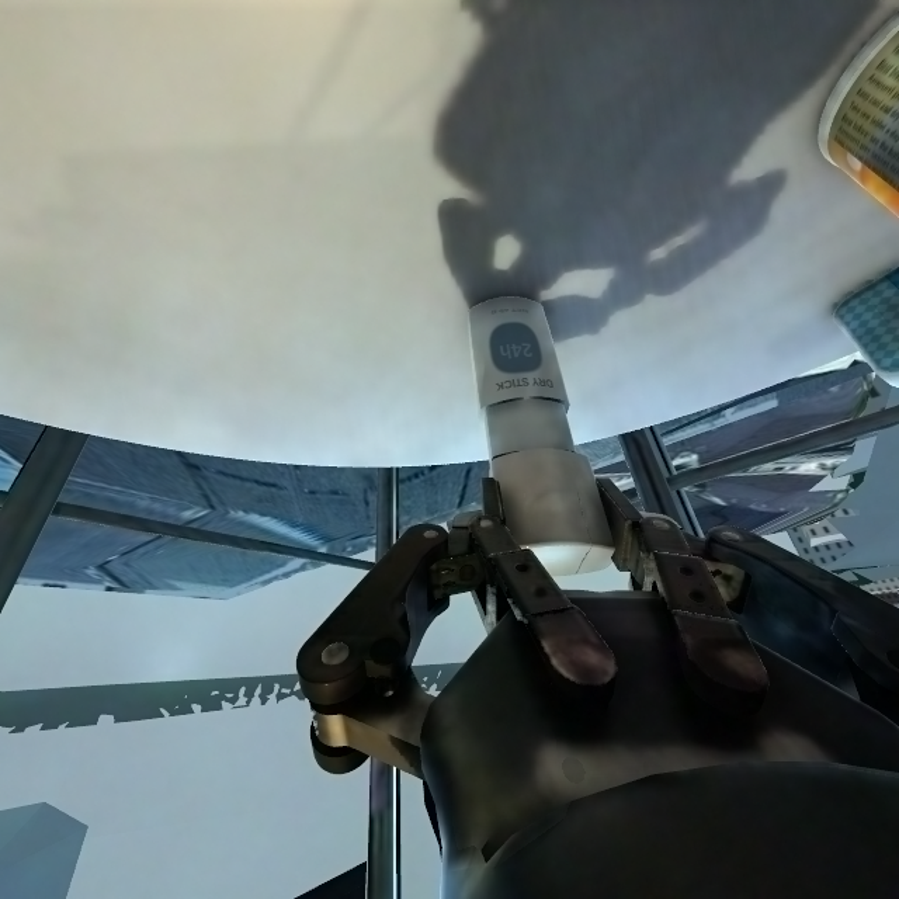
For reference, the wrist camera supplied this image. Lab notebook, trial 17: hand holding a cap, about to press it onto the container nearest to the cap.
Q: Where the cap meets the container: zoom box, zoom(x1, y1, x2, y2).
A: zoom(460, 380, 650, 570)
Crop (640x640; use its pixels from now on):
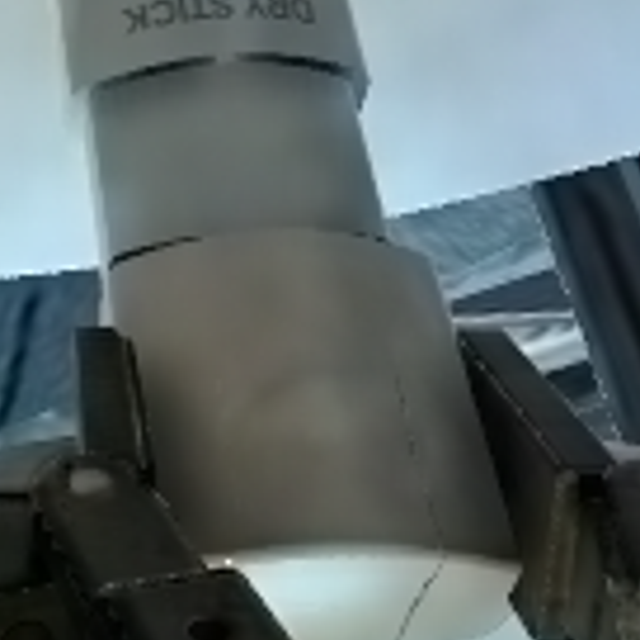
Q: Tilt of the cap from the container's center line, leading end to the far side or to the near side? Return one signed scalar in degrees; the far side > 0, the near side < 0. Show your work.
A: If it were straight, the cap would be seen about 65° from end-on
It's seen about 53° from end-on
Its tail end leans 65 - 53 = 12° to the near side, so its leading end points to the far side
So: 12
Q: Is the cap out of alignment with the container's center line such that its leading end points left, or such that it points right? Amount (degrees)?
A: 1° right
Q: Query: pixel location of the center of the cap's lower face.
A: (263, 299)
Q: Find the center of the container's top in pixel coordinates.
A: (245, 275)
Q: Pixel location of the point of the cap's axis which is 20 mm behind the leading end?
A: (285, 423)
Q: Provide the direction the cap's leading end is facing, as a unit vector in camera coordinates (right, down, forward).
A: [0.01, -0.75, 0.66]
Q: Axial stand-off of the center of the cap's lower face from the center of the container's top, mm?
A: 4.1 mm
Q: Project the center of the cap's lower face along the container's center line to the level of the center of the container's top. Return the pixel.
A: (258, 273)
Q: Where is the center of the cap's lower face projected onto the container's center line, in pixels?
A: (249, 301)
